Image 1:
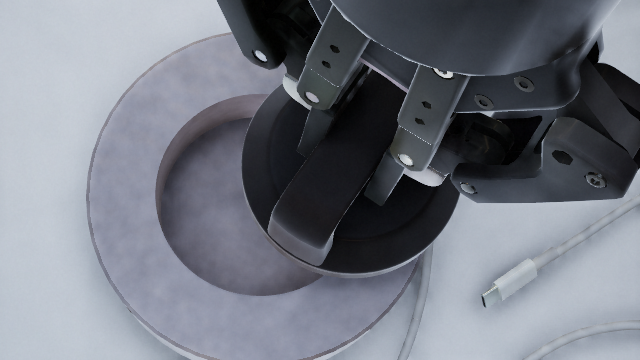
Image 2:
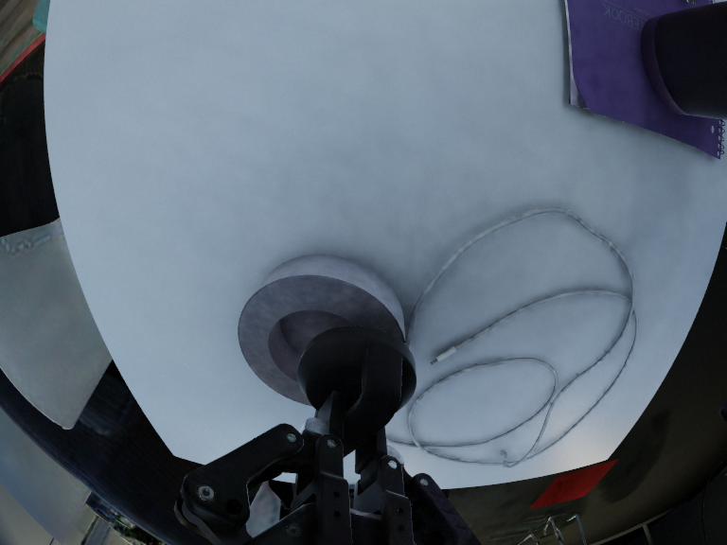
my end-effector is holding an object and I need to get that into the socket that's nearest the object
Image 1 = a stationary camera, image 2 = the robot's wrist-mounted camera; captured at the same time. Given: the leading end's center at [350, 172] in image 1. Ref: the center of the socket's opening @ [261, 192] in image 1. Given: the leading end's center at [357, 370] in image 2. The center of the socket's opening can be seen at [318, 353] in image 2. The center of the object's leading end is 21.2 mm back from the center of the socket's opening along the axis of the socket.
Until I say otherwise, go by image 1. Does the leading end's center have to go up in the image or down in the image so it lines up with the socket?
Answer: Down
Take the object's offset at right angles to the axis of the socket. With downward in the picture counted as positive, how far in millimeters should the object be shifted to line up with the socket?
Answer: +3.1 mm
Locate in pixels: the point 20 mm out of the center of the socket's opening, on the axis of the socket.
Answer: [262, 179]
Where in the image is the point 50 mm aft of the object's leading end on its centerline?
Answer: [364, 136]
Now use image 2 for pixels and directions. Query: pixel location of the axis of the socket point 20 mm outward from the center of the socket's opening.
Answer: [313, 371]
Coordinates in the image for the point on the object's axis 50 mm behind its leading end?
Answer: [349, 431]
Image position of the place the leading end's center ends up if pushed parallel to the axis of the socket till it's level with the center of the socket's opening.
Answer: [360, 350]
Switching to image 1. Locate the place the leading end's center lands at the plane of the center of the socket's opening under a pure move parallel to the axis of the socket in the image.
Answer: [345, 185]
